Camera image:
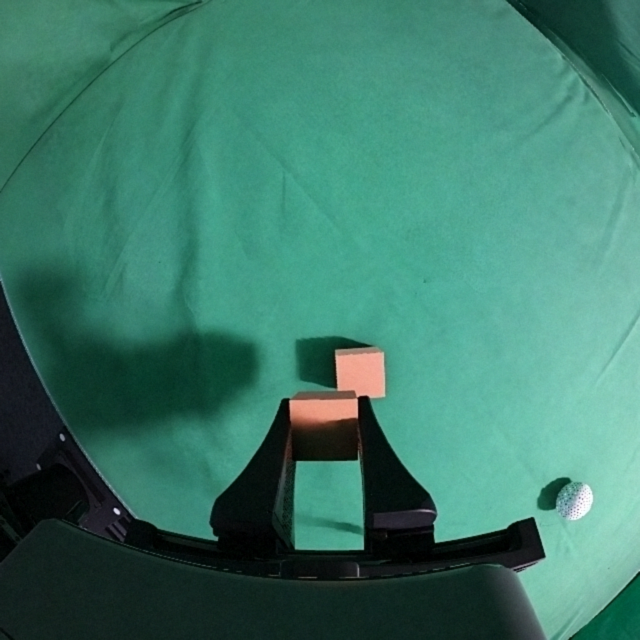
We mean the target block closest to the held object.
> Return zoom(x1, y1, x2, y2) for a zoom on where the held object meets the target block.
zoom(210, 260, 420, 470)
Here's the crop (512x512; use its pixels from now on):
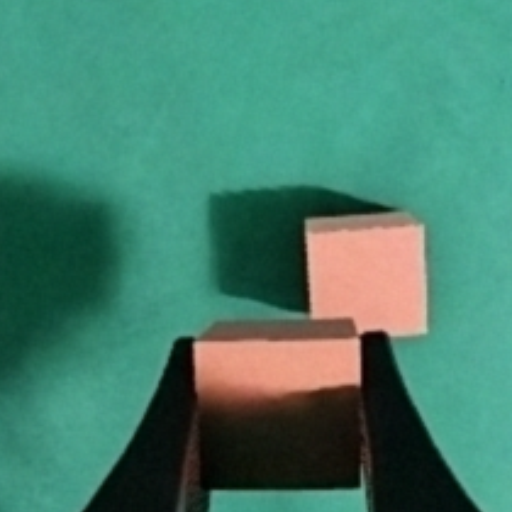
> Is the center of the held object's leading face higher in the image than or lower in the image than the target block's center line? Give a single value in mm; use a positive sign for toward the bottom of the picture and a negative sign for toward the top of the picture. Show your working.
Leading end at (285, 384), target block at (367, 284)
Gap along the axis ≈ 33.1 mm
Pushed straight on, it lands at (288, 342)
Its miss has a component of 57.3 px toward the bottom of the picture
Scale that way ≈ 3.66 px/mm
Offset = 57.3 / 3.66 = 15.7 mm
=> 15.7
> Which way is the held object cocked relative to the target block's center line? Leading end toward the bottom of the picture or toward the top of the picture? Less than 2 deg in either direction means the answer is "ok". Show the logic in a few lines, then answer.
Leading end at (285, 384)
20 mm back along its center line: (280, 405)
If it were straight, that would be at (283, 417)
The difference has a component of 11.9 px toward the top of the picture
At about 4.62 px/mm, that's 11.9 / 4.62 = 2.6 mm
Its back end leans asin(2.6 / 20) = 7° that way, so its leading end points toward the bottom of the picture
=> down
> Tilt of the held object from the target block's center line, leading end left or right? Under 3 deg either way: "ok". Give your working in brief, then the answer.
Leading end at (285, 384)
20 mm back along its center line: (280, 405)
If it were straight, that would be at (283, 417)
The difference has a component of 3.4 px left
At about 5.08 px/mm, that's 3.4 / 5.08 = 0.7 mm
Its back end leans asin(0.7 / 20) = 2° that way, so its leading end points right
=> ok
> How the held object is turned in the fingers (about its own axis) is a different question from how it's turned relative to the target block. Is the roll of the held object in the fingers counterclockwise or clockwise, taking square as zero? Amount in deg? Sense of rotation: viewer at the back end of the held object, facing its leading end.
1 deg clockwise
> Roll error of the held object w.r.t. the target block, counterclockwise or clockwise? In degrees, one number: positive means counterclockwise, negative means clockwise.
-2
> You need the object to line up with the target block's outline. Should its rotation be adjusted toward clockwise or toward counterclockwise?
It should be adjusted toward counterclockwise.
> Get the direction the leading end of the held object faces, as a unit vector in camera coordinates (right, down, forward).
[0.07, 0.09, 0.99]
